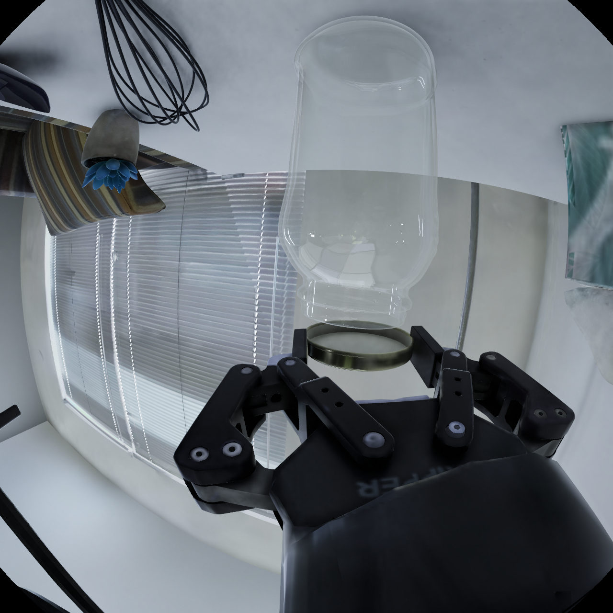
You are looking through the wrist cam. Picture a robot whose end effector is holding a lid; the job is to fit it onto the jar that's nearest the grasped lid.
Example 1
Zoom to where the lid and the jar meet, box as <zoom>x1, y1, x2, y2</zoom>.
<zoom>220, 240, 440, 460</zoom>
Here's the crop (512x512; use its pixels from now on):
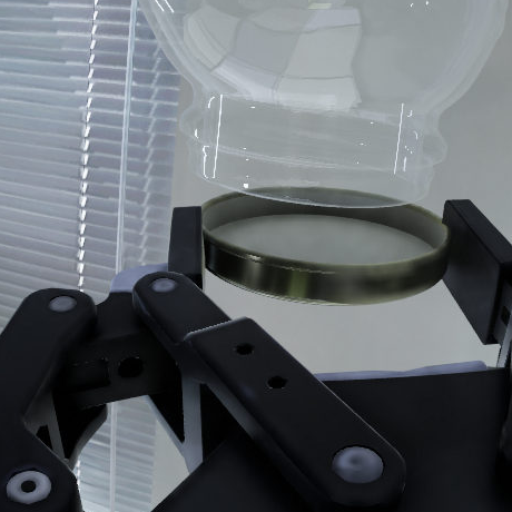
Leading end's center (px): (324, 218)
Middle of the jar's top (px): (308, 176)
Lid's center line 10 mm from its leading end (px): (321, 254)
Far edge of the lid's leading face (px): (326, 186)
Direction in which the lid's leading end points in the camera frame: [0.03, -0.98, -0.21]
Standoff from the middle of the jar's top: 12 mm
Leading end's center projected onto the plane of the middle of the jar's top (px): (330, 171)
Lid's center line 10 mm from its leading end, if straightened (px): (319, 254)
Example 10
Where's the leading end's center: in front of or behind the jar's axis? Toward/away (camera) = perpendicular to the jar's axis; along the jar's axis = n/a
Behind
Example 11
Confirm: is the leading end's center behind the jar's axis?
Yes
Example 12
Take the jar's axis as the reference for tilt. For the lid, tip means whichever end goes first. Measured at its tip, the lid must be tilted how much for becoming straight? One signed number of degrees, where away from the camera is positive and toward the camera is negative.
+2°
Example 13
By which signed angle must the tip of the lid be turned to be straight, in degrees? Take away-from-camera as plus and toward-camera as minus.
+2°
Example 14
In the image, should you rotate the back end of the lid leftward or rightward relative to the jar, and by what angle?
Leftward, 3°
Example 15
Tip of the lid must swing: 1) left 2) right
2
